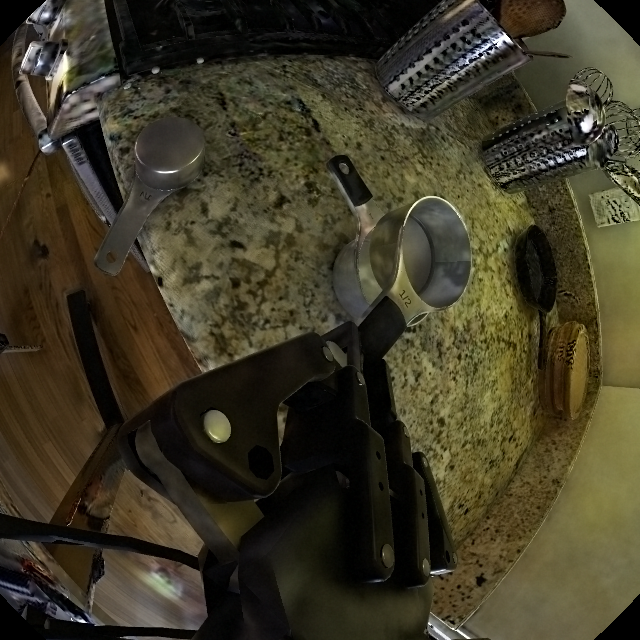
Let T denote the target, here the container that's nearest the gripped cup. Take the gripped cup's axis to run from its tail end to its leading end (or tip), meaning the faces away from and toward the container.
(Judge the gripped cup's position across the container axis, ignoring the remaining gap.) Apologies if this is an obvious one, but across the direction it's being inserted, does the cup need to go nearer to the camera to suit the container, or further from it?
further

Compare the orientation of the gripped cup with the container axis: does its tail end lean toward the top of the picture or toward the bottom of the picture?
Down

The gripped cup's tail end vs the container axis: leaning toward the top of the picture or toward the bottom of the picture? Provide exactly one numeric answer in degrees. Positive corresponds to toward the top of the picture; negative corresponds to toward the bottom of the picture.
-8.0

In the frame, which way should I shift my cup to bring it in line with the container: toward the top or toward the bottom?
bottom

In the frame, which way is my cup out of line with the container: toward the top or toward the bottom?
top

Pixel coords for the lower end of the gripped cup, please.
(403, 255)

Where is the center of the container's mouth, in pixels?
(402, 272)

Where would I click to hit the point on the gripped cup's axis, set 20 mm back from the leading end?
(424, 253)

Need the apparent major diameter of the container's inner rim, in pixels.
105

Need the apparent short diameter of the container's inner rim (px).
76

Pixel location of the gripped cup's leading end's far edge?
(431, 249)

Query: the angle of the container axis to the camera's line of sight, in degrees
43.4

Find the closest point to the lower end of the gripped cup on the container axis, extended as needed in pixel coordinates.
(421, 268)

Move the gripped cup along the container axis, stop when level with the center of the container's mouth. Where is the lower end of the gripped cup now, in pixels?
(385, 261)

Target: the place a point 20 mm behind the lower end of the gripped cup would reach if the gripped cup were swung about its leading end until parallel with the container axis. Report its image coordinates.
(423, 249)

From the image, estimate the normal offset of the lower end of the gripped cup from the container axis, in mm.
18.6
